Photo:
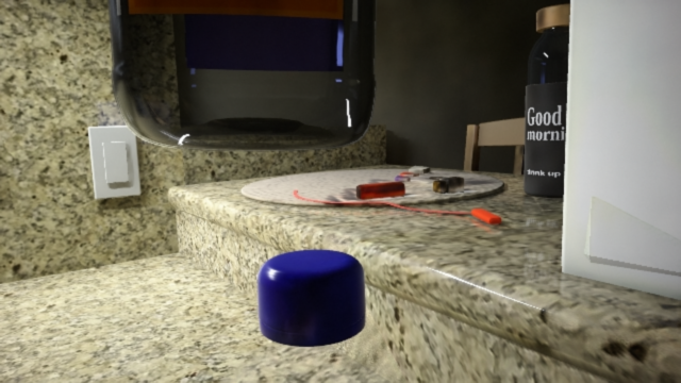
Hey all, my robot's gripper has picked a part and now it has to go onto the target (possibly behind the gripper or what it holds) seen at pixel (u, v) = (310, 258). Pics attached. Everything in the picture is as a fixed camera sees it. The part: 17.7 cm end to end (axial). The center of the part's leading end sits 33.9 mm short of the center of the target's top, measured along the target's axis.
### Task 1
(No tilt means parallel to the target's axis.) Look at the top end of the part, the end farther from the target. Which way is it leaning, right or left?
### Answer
Right
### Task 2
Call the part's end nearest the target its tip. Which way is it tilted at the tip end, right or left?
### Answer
left
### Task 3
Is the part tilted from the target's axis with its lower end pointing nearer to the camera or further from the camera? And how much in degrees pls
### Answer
further, 3 degrees
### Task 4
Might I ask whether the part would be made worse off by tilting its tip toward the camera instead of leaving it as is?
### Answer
No
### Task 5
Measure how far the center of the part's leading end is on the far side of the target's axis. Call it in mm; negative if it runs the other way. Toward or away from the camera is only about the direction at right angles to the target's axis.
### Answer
-5.7
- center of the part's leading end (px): (255, 142)
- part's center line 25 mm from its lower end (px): (254, 43)
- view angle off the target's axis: 75 degrees
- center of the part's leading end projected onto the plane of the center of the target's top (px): (262, 267)
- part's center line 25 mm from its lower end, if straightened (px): (250, 44)
